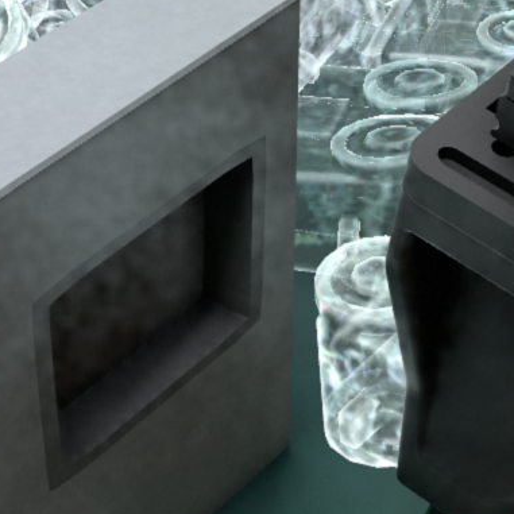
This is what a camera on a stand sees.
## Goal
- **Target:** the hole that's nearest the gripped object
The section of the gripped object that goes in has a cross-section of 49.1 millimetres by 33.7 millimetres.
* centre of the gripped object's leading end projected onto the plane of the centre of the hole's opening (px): [265, 239]
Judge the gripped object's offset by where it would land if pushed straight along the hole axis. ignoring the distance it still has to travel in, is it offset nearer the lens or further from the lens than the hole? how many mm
further from the lens, 23.2 mm
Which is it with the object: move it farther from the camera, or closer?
Move it closer to the camera, 23.2 mm.
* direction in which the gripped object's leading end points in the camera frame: [-0.77, -0.34, 0.54]
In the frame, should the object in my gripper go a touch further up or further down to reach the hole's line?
down
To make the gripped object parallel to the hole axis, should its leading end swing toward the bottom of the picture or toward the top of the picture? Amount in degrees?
2° up
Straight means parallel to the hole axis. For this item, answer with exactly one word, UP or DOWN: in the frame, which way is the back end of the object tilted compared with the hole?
UP
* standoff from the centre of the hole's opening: 24.3 mm
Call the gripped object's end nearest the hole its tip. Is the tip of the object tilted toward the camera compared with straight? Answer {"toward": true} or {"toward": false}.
{"toward": false}
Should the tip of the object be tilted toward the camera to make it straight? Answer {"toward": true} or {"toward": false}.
{"toward": true}
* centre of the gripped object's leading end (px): [376, 290]
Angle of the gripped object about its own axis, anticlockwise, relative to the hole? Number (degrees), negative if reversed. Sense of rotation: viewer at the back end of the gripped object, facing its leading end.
2
